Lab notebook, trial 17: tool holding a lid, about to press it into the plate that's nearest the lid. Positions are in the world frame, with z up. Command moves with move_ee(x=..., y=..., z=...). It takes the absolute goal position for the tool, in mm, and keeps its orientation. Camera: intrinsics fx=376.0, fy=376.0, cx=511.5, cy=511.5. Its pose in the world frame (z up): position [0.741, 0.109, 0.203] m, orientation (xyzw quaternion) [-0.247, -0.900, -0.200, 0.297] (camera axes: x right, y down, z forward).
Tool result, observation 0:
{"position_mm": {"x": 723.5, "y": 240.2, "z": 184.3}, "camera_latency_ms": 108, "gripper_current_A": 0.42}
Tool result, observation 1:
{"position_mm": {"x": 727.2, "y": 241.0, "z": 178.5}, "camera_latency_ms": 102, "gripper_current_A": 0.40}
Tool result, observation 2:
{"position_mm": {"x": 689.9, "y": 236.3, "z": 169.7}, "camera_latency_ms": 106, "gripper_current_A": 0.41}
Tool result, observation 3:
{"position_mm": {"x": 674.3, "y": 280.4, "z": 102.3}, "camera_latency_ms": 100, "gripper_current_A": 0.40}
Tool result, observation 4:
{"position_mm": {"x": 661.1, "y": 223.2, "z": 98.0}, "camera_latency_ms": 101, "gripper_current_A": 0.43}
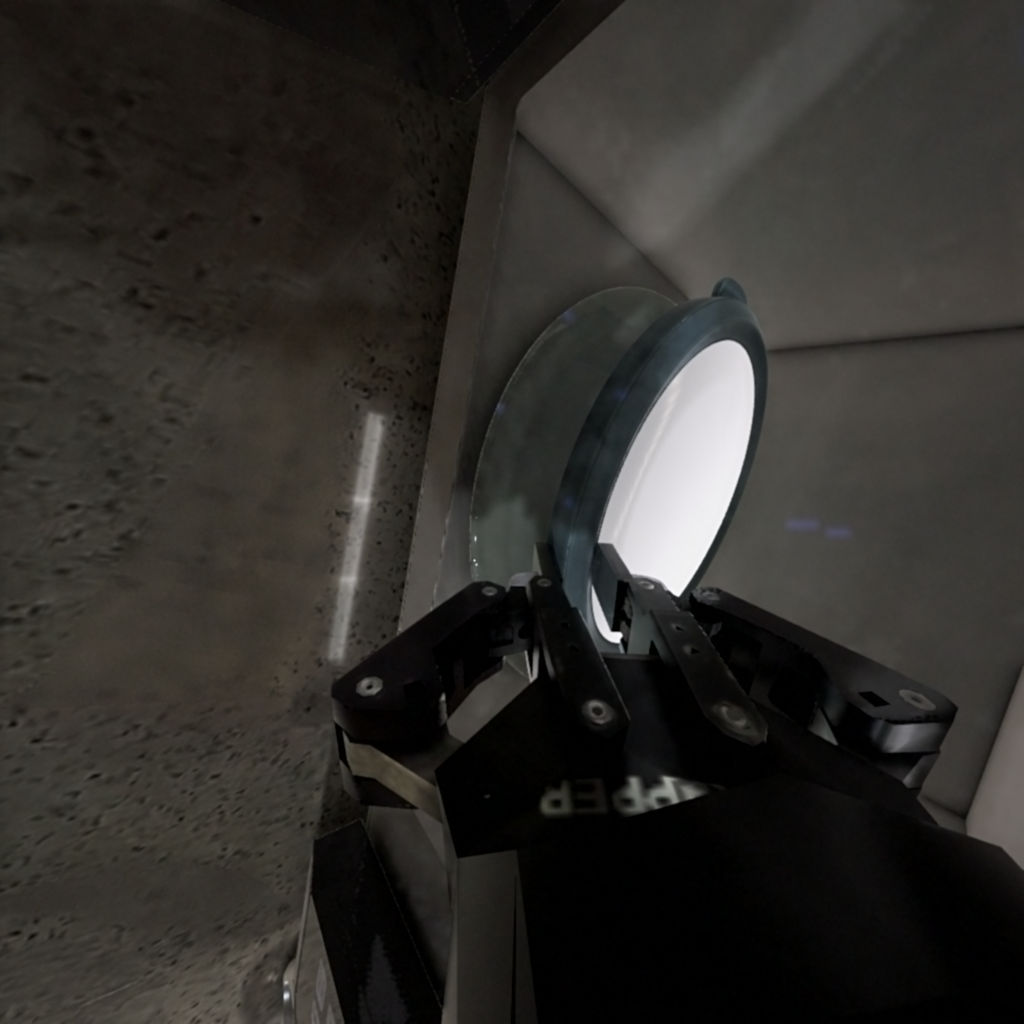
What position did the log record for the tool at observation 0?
{"x": 723.5, "y": 240.2, "z": 184.3}
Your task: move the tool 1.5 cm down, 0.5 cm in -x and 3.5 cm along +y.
move_ee(x=656.1, y=258.2, z=83.0)
